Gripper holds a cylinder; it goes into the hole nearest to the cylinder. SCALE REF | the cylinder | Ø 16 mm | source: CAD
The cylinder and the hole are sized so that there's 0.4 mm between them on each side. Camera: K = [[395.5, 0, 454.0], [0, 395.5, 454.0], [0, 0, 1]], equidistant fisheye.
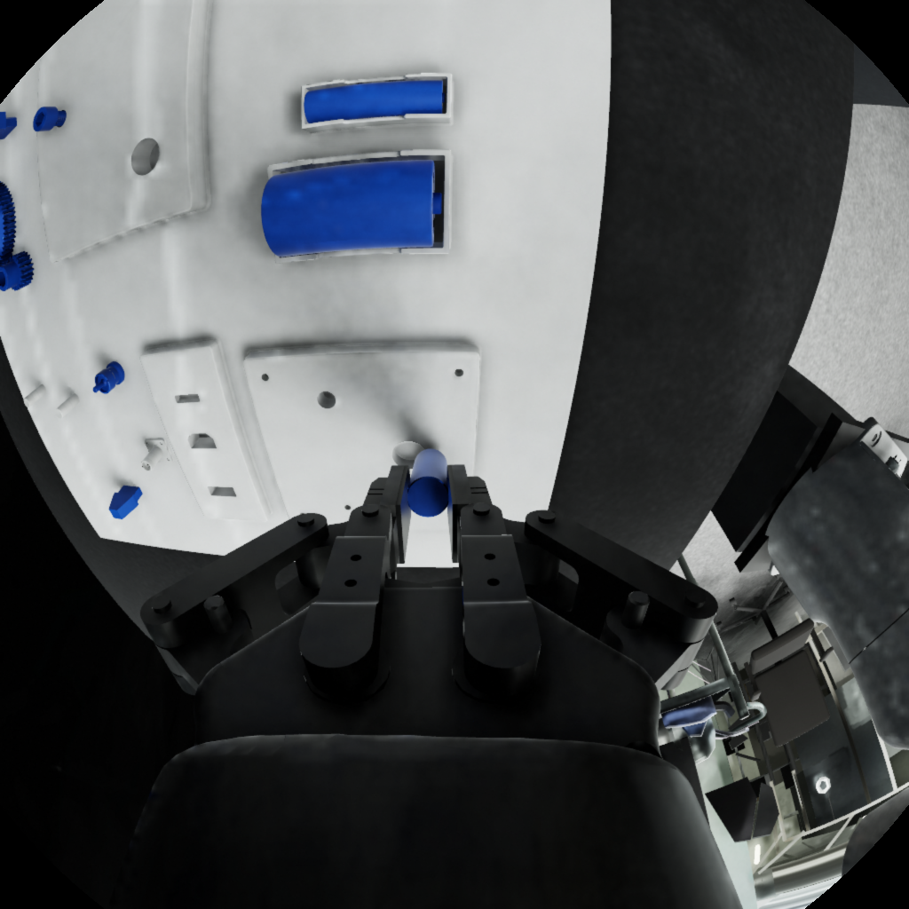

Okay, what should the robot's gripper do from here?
Tilt the cylinder's rear end 24 degrees away from the viewer, pivoting on its leading end. Shift the cylinder 11.0 mm to the left. Then push it straight in.
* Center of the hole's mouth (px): (409, 455)
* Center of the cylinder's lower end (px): (430, 464)
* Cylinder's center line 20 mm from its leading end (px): (429, 475)
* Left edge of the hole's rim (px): (391, 454)
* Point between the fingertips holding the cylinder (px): (428, 495)
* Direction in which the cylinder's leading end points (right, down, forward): [-0.04, -0.22, 0.97]
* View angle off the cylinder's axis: 14 degrees
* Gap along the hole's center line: 6.5 mm
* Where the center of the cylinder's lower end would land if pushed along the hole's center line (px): (431, 456)
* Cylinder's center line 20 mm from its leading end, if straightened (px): (429, 492)
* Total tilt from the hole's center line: 24 degrees
